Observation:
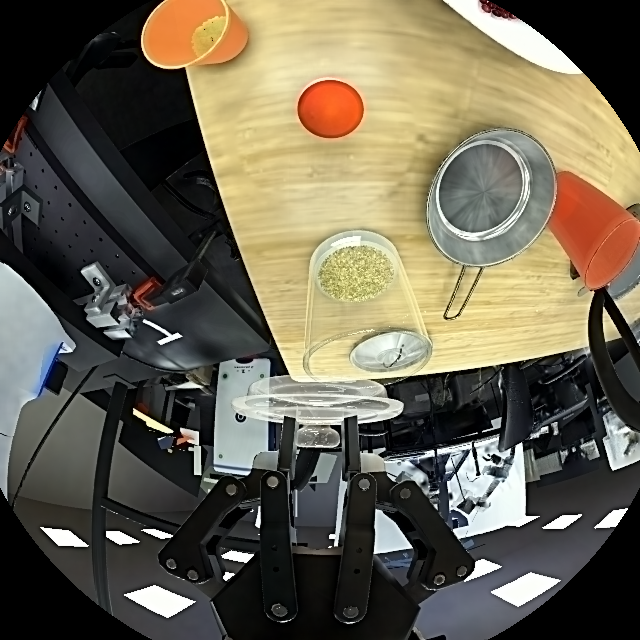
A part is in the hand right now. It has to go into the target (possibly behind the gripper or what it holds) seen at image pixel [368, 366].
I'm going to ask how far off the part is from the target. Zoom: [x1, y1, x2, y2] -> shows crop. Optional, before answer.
[130, 190, 510, 570]
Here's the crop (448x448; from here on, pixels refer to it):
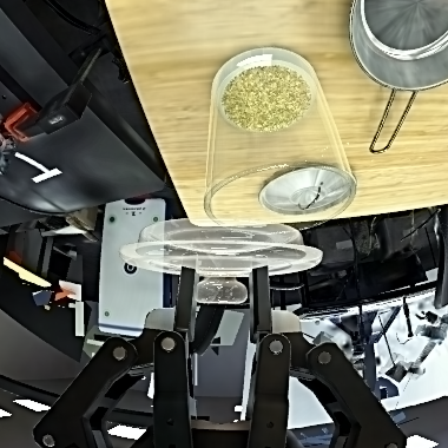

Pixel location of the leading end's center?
[221, 238]

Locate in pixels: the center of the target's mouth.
[281, 207]

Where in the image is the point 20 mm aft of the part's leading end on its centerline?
[220, 279]

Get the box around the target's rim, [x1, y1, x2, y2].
[209, 168, 351, 232]

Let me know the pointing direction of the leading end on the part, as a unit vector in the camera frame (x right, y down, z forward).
[0.02, -0.88, 0.48]

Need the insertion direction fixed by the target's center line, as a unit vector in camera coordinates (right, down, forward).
[-0.01, -0.80, 0.59]

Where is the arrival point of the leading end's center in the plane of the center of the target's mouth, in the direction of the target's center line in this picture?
[220, 196]

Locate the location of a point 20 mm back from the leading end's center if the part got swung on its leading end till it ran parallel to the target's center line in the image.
[221, 279]

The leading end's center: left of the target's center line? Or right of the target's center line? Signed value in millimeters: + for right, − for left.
-31.7

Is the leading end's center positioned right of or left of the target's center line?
left

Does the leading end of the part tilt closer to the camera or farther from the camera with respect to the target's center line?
closer

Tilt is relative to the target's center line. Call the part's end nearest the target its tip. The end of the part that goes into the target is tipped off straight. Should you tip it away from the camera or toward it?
away

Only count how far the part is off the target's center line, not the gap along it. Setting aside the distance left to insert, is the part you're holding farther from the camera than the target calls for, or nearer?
Nearer

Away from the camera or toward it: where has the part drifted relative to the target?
Toward it
